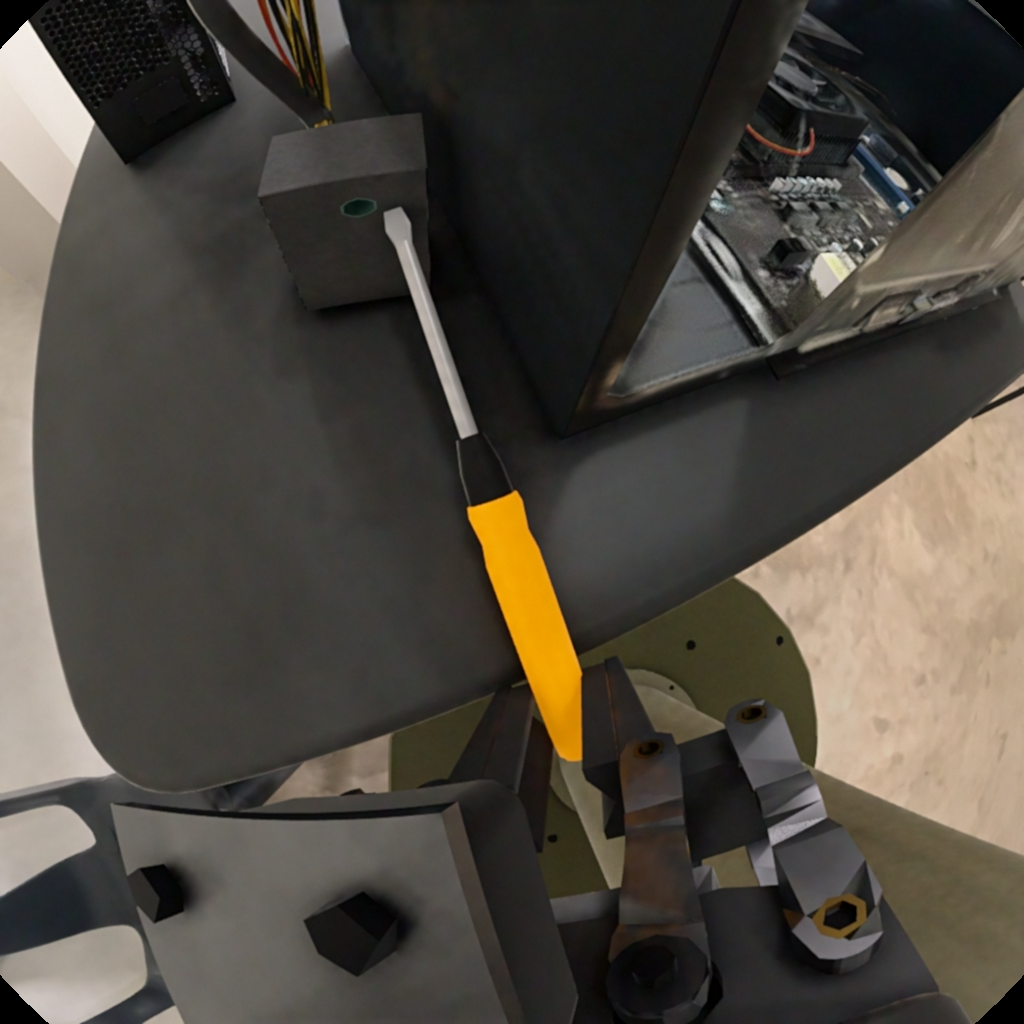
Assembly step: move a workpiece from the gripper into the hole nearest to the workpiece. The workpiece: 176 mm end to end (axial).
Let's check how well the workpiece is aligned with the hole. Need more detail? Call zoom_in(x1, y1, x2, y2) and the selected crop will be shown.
zoom_in(330, 180, 490, 340)
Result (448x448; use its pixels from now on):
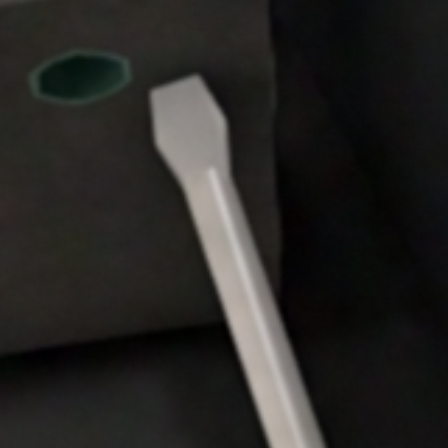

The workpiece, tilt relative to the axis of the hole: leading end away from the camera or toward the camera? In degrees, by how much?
toward, 14 degrees

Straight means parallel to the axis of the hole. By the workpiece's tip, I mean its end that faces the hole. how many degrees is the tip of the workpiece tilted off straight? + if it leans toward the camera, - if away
+14°

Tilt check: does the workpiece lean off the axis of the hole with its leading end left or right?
left

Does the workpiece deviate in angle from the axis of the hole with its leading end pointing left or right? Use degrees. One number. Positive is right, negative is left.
-13
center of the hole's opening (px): (79, 77)
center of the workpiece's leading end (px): (174, 85)
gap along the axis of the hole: 2.3 mm
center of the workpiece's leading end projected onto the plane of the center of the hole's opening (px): (174, 71)
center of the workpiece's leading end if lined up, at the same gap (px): (79, 91)
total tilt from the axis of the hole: 19 degrees
